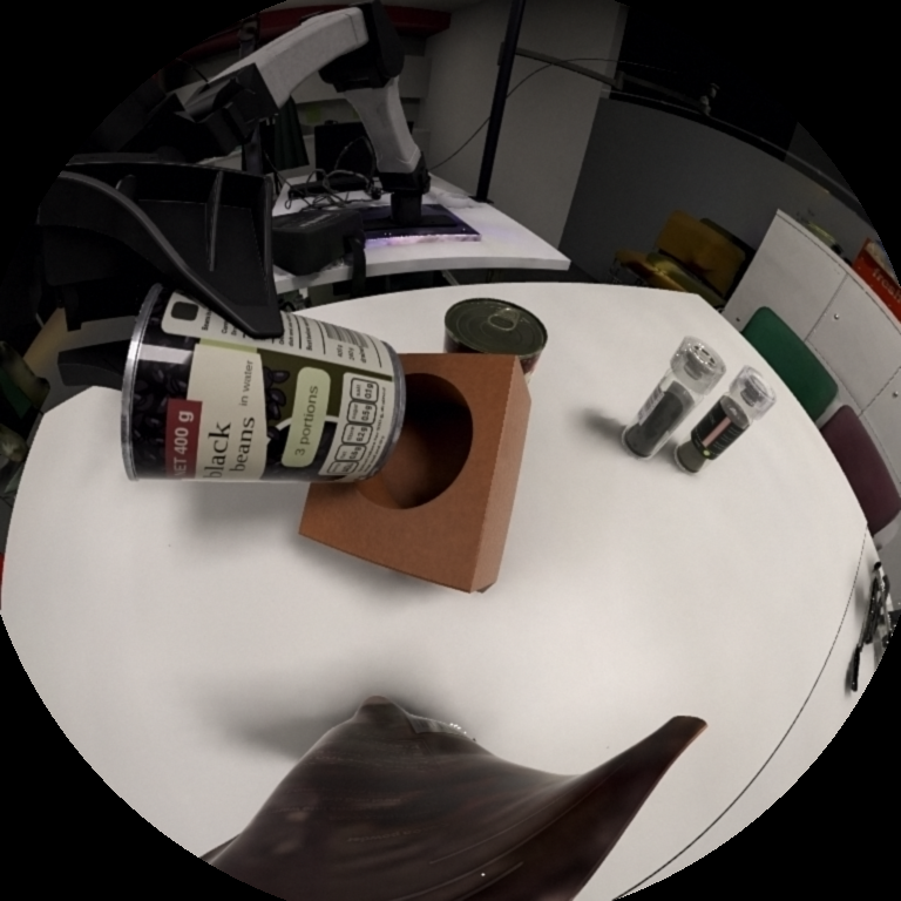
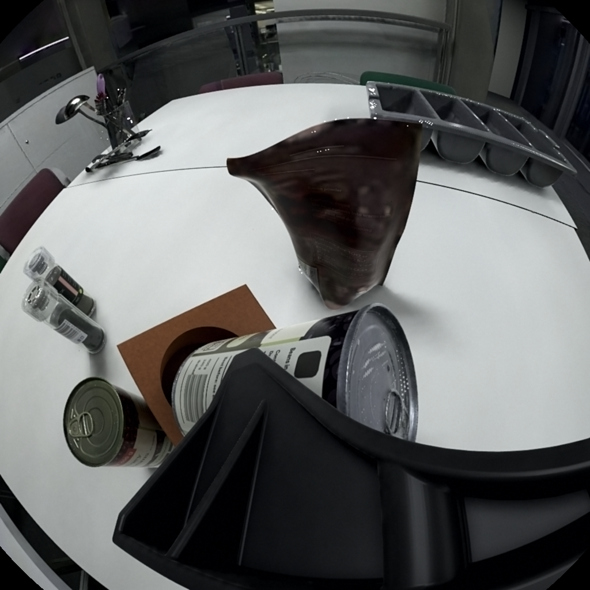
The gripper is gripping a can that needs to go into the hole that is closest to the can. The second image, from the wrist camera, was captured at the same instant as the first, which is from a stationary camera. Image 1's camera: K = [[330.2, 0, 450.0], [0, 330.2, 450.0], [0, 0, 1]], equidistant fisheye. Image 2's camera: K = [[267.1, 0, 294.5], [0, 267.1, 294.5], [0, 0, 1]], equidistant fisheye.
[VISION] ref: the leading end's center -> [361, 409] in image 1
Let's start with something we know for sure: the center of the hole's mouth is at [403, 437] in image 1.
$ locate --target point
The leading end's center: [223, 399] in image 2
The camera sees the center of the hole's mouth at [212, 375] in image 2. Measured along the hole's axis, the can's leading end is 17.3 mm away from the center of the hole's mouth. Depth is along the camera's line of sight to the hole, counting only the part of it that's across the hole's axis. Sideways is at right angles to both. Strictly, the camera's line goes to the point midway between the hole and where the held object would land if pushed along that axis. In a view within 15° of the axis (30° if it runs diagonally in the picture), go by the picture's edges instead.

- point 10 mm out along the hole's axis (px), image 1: [393, 430]
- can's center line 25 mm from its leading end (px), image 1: [316, 402]
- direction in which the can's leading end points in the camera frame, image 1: [0.68, 0.05, 0.73]
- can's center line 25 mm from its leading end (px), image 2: [249, 401]
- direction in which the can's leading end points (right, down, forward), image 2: [-0.77, 0.24, 0.59]
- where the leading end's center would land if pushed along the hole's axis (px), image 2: [218, 402]
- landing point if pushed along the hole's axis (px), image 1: [379, 421]
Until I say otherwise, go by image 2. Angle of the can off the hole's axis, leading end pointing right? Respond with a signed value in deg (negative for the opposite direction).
-25.0
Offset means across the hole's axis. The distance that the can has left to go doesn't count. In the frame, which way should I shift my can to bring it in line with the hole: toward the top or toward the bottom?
top
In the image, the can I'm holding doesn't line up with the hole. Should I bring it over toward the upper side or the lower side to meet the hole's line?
upper
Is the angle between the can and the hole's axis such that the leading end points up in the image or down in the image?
up
